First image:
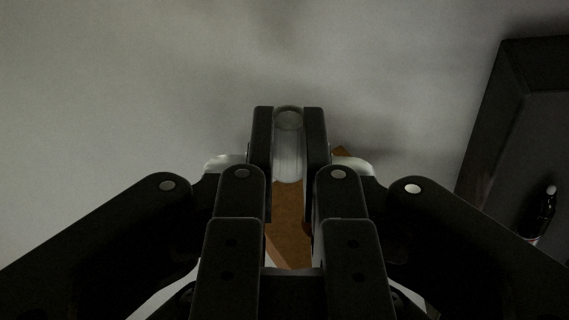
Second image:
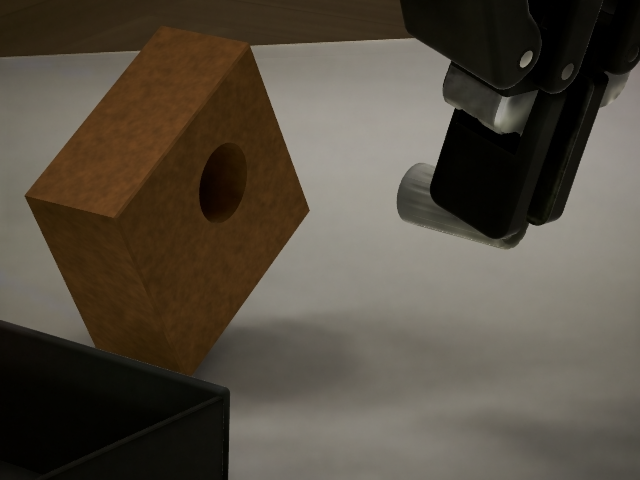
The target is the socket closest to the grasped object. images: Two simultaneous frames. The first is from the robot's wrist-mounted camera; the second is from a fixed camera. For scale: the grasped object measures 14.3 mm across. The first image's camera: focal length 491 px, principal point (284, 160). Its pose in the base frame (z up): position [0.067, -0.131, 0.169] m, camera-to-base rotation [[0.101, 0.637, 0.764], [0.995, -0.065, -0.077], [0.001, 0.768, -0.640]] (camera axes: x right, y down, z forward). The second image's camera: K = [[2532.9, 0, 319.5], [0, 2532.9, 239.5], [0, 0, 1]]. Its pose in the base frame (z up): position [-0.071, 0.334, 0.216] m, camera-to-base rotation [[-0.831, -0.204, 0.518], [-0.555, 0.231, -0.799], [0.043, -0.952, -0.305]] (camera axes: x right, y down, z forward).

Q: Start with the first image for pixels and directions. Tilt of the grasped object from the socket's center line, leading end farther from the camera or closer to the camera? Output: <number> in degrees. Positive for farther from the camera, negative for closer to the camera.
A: 0
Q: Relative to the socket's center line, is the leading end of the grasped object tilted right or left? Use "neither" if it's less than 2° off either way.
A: left
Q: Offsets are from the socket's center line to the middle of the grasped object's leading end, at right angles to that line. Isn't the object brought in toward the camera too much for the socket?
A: Yes
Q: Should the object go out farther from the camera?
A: Yes
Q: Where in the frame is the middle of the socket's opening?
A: (322, 221)
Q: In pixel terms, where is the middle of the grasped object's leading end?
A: (287, 168)
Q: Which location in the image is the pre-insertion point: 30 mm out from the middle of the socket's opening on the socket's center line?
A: (318, 182)
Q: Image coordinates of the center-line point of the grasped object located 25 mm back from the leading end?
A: (288, 123)
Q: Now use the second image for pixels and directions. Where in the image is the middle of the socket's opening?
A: (223, 183)
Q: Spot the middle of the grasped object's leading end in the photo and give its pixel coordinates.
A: (414, 192)
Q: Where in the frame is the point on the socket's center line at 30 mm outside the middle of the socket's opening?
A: (330, 208)
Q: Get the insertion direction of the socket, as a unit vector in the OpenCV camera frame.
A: [-0.83, -0.20, 0.51]
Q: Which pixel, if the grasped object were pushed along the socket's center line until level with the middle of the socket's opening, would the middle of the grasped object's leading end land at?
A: (251, 155)
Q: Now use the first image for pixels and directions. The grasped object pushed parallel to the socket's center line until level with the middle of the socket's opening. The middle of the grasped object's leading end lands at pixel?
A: (298, 231)
